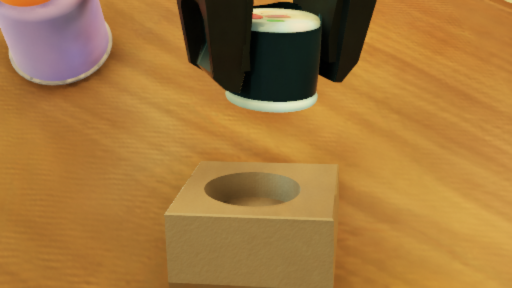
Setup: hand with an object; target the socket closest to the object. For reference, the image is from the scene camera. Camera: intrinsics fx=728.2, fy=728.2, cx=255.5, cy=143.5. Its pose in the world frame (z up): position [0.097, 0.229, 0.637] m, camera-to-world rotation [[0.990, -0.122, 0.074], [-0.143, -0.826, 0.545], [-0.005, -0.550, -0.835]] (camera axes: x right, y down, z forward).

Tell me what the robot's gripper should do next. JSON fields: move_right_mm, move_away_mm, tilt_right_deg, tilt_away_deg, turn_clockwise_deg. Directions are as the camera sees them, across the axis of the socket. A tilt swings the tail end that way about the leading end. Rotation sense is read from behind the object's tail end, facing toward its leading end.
{"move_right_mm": -7.3, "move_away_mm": -9.3, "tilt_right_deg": -2, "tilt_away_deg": 3, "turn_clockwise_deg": 0}

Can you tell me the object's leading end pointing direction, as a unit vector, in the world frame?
[-0.10, -0.59, -0.80]

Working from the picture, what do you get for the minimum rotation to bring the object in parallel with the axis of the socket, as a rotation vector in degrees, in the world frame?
[-3, -1, 1]

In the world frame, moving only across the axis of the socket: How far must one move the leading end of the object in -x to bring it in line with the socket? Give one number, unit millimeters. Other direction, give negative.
8.2

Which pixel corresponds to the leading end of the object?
[271, 99]

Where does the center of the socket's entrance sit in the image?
[252, 188]

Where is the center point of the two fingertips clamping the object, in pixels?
[272, 77]

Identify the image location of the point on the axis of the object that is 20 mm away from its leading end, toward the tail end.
[272, 43]

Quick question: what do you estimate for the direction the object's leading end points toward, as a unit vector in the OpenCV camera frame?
[-0.01, 0.94, 0.34]

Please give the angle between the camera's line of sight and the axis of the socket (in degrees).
70

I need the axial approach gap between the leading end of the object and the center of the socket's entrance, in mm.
29.8

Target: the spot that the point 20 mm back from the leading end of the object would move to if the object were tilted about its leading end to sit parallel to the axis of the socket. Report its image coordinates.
[270, 43]

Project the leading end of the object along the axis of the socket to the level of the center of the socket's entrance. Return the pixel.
[272, 179]

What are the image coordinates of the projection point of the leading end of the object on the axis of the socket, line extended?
[250, 106]
